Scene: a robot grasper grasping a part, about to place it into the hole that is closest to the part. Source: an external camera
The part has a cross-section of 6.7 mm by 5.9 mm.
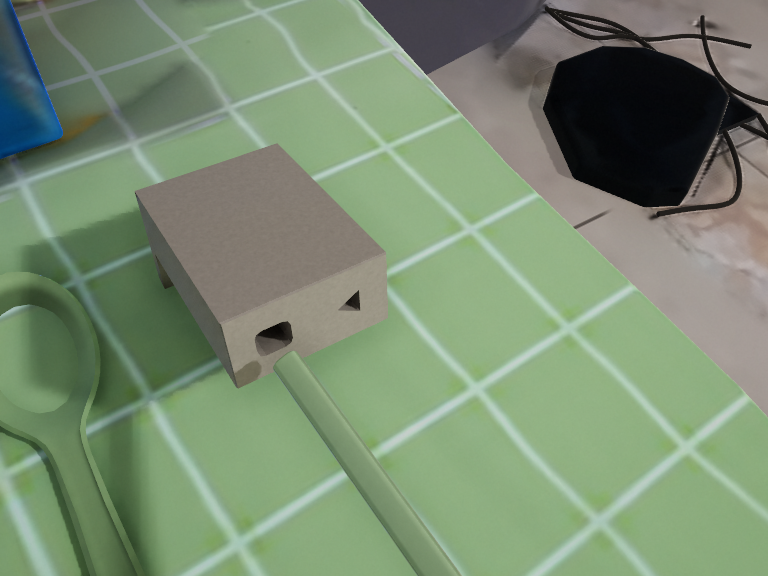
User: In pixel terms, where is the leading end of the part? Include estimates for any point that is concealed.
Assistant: (286, 361)
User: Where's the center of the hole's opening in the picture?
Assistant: (274, 338)
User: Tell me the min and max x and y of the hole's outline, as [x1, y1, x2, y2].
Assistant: [255, 321, 292, 356]
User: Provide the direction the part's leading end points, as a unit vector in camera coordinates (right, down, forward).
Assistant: [-0.54, -0.56, 0.63]
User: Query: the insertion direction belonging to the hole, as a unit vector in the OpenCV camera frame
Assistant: [-0.53, -0.57, 0.62]
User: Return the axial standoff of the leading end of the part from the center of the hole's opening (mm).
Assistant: 7.8
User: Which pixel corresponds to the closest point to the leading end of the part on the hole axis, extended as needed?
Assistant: (288, 359)
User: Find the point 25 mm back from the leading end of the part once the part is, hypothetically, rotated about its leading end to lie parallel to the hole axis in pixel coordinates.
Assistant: (340, 438)
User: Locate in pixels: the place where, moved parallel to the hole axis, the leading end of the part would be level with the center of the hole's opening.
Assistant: (271, 340)
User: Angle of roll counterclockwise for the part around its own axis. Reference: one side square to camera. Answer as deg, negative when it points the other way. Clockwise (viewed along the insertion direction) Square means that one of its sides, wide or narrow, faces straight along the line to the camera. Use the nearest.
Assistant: +4
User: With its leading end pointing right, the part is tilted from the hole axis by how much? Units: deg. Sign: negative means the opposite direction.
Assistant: 0
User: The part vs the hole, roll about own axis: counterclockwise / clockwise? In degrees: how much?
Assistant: 21 degrees counterclockwise
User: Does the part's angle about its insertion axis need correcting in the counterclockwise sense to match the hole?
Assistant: No.
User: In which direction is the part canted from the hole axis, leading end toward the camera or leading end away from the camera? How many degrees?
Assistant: 1 degree away
